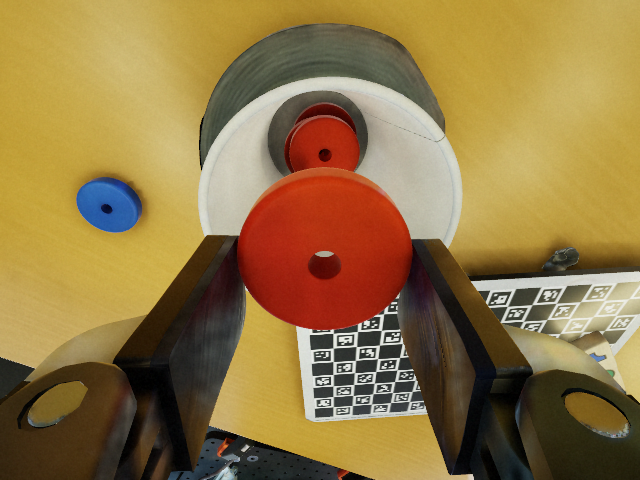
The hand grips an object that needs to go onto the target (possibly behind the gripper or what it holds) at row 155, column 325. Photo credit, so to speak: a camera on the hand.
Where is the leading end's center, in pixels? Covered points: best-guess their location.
(324, 243)

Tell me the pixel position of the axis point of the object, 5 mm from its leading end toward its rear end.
(324, 254)

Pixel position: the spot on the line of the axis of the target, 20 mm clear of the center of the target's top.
(327, 168)

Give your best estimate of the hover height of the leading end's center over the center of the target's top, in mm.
104 mm

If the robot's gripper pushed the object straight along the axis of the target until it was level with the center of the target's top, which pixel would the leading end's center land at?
(310, 133)

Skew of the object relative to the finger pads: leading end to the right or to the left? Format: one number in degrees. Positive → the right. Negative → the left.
0

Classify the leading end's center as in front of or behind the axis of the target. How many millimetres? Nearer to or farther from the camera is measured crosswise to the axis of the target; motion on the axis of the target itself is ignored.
In front, 12 mm

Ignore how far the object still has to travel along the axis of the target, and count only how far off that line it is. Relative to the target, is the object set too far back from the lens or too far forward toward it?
Too far forward toward the lens, 12 mm.

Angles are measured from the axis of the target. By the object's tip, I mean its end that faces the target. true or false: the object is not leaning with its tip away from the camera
false

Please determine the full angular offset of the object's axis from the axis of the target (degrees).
6°
